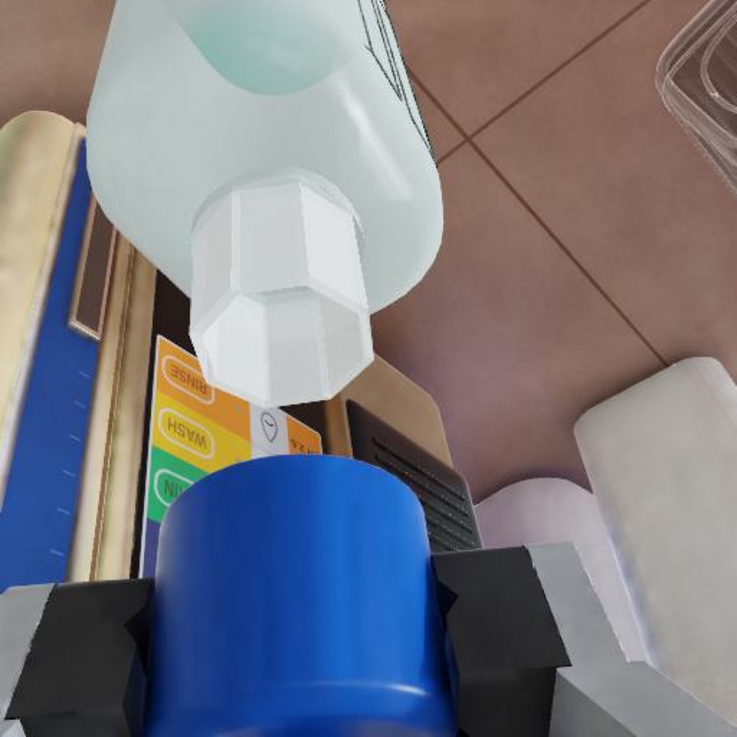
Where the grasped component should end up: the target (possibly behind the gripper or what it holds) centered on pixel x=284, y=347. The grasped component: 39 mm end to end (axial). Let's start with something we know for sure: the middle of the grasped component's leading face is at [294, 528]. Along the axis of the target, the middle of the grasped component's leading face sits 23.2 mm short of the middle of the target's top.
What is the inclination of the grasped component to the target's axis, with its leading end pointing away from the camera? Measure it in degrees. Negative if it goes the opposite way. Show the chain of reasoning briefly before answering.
Leading end at [294, 528]
20 mm back along its center line: [302, 713]
If it were straight, that would be at [305, 711]
The difference has a component of 0.9 px away from the camera
At about 4.0 px/mm, that's 0.9 / 4.0 = 0.2 mm
Its rear end leans asin(0.2 / 20) = 1° that way, so its leading end points towards the camera
Answer: -1

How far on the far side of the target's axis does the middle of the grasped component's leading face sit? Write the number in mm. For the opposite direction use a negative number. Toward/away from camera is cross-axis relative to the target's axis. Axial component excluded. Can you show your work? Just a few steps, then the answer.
Leading end at [294, 528], target at [284, 347]
Gap along the axis ≈ 23.2 mm
Pushed straight on, it lands at [285, 377]
Its miss has a component of 29.8 px away from the camera
Scale that way ≈ 5.41 px/mm
Offset = 29.8 / 5.41 = 5.5 mm
Answer: 5.5

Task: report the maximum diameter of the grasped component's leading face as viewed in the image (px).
263

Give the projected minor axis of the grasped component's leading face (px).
141

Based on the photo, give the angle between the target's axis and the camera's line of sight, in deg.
45

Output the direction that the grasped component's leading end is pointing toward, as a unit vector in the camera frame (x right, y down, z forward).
[-0.10, -0.73, 0.68]

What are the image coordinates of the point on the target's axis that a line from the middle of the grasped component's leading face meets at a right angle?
[293, 500]
